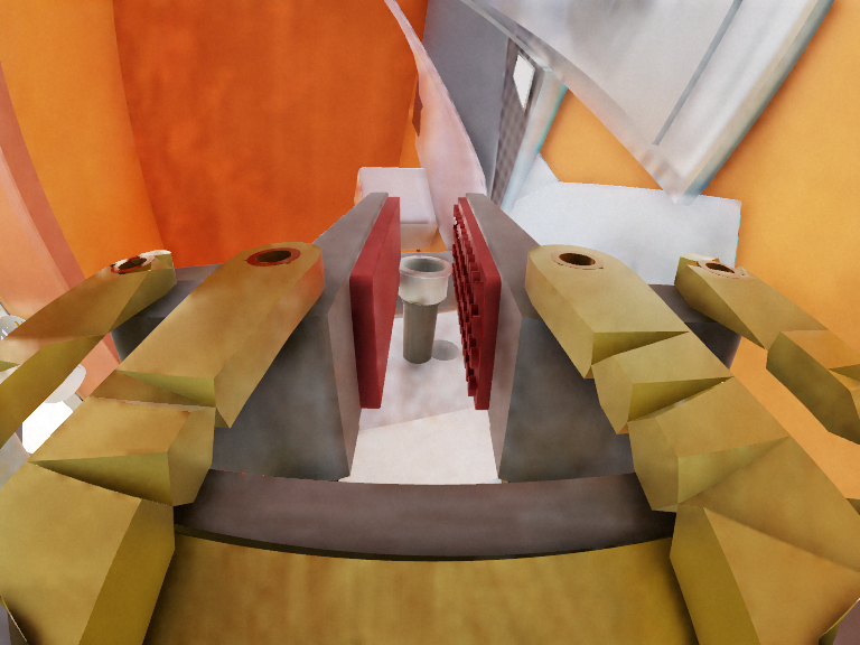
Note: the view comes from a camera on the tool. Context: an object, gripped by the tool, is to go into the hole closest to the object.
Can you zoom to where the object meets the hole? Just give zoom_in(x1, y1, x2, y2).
zoom_in(310, 230, 490, 410)
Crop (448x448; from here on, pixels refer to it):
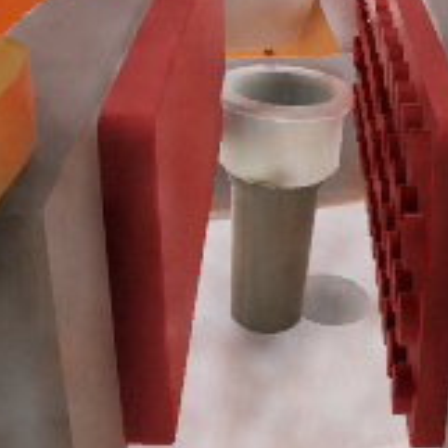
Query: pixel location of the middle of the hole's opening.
(328, 298)
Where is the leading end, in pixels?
(265, 317)
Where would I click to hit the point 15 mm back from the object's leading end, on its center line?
(274, 197)
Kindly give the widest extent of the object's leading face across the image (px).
72
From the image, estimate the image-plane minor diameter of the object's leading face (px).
37
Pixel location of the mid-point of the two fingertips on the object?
(289, 25)
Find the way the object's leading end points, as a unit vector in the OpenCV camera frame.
[-0.08, 0.89, 0.45]
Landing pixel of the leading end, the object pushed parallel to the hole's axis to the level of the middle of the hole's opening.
(264, 324)
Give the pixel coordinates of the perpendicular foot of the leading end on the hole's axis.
(329, 291)
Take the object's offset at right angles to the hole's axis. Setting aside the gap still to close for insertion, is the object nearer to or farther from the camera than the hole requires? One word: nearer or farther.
nearer
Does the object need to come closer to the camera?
No.
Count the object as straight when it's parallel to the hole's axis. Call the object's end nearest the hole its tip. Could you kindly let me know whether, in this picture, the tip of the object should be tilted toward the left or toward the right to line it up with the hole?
The tip should be tilted toward the left.
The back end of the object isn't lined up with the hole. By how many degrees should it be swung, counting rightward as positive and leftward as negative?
+2°
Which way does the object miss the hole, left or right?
left
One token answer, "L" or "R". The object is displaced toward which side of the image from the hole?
L
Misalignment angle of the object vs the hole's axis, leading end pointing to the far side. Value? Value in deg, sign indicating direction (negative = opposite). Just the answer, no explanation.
-7
